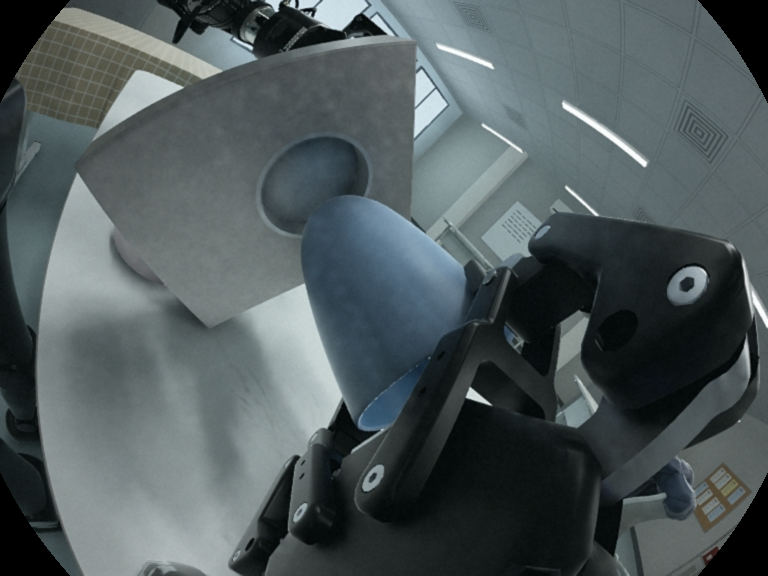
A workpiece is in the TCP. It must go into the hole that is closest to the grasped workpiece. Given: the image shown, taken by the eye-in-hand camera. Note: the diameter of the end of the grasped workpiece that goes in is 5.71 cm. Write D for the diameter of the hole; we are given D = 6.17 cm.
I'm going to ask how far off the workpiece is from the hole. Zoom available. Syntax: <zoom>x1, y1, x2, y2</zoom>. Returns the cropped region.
<zoom>150, 40, 520, 410</zoom>
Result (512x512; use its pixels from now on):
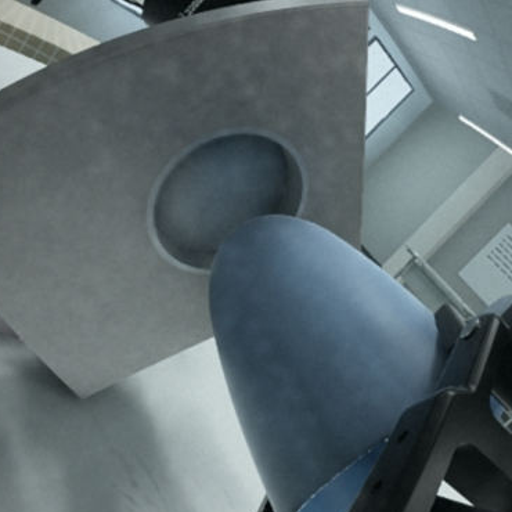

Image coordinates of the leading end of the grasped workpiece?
[263, 261]

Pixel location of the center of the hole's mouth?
[231, 207]

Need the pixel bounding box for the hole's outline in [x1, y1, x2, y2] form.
[153, 133, 302, 269]

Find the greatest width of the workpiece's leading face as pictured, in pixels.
108 px

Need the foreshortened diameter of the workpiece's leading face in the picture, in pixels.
81 px

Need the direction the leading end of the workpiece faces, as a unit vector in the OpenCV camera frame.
[-0.46, -0.68, 0.57]

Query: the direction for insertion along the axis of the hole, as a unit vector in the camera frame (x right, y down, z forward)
[-0.48, -0.72, 0.50]

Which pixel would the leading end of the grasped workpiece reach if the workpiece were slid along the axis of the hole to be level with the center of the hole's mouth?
[260, 256]

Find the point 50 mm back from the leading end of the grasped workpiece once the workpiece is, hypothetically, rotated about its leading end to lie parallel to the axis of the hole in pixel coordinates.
[316, 343]

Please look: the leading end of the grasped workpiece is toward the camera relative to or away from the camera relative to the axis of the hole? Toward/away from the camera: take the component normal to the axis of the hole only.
away

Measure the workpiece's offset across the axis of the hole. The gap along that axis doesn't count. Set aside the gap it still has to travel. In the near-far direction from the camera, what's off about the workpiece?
It's too far from the camera.

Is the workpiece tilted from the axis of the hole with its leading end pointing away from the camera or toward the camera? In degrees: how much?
away, 5°

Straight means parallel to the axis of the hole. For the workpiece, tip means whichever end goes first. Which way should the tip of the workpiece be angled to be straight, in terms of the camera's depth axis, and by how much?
Toward the camera, 5°
